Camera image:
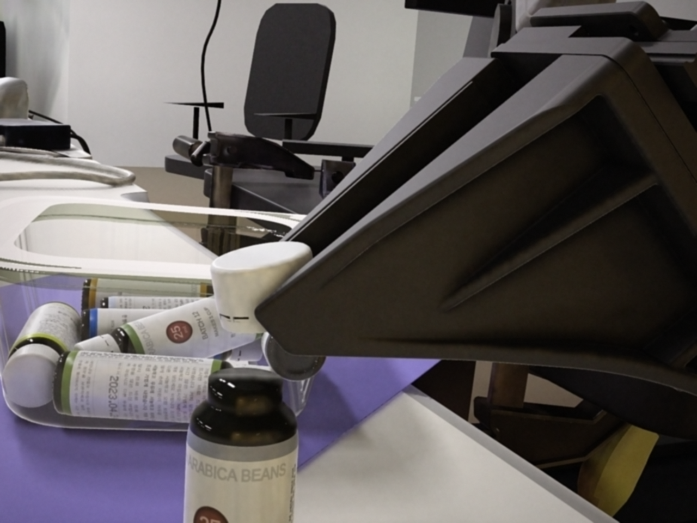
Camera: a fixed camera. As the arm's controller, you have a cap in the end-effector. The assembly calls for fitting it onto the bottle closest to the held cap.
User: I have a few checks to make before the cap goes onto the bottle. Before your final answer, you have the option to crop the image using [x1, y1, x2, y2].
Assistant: [150, 170, 370, 390]
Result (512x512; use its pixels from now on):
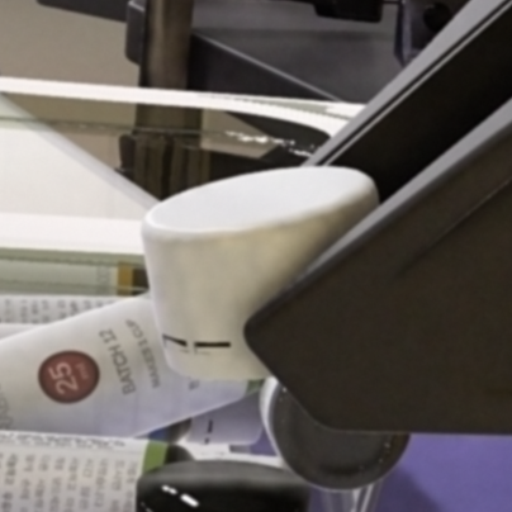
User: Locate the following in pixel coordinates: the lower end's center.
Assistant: (282, 340)
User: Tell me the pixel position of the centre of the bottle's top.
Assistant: (224, 485)
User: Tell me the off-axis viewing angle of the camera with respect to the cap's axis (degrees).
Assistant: 73.1 degrees
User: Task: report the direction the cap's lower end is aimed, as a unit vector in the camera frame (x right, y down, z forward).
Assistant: [0.15, 0.96, 0.25]
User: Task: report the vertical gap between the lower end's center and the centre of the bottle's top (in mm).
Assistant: 14.6 mm
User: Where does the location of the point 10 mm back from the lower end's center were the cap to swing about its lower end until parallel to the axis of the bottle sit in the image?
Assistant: (288, 231)
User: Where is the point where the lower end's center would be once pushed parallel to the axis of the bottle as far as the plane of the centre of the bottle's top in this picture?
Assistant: (273, 495)
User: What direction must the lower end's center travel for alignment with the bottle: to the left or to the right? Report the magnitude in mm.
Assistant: Left, 4.6 mm
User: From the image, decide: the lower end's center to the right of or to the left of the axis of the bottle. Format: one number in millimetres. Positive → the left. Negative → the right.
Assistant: -4.6
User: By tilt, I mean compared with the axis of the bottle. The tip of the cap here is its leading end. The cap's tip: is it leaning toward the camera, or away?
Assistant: away
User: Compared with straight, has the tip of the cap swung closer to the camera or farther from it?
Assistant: farther
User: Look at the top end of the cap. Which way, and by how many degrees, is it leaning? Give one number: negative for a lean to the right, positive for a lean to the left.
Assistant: +13.1°
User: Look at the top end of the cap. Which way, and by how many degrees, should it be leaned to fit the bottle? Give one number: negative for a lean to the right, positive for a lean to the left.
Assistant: -13.1°
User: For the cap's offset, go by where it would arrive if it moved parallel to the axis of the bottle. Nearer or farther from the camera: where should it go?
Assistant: farther
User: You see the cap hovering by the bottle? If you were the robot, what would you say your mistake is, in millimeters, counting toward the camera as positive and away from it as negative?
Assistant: +2.1 mm
